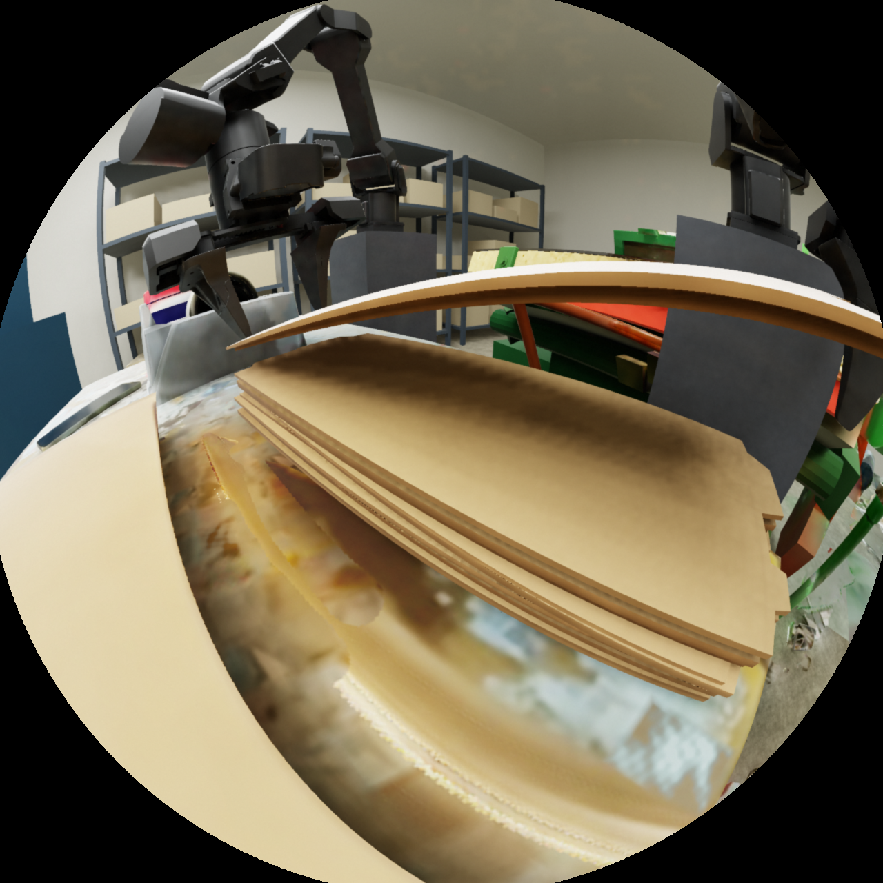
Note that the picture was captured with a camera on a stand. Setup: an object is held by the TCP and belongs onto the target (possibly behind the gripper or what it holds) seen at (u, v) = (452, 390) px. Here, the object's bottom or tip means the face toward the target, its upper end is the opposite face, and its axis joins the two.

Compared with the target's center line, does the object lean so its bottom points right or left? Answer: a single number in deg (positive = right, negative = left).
12
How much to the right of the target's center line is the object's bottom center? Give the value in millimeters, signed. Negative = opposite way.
-3
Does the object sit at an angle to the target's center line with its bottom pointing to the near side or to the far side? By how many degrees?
1° to the near side
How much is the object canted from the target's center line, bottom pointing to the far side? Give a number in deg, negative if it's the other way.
-1
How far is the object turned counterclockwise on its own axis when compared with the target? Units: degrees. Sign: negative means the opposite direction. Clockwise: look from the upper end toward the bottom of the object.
0
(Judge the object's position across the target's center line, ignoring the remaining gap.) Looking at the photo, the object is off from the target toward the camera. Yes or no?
No
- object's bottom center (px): (447,289)
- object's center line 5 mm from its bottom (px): (444,278)
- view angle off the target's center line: 68°
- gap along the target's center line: 45 mm
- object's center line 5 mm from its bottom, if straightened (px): (447,278)
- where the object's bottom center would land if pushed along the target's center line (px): (446,383)
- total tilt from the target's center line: 12°
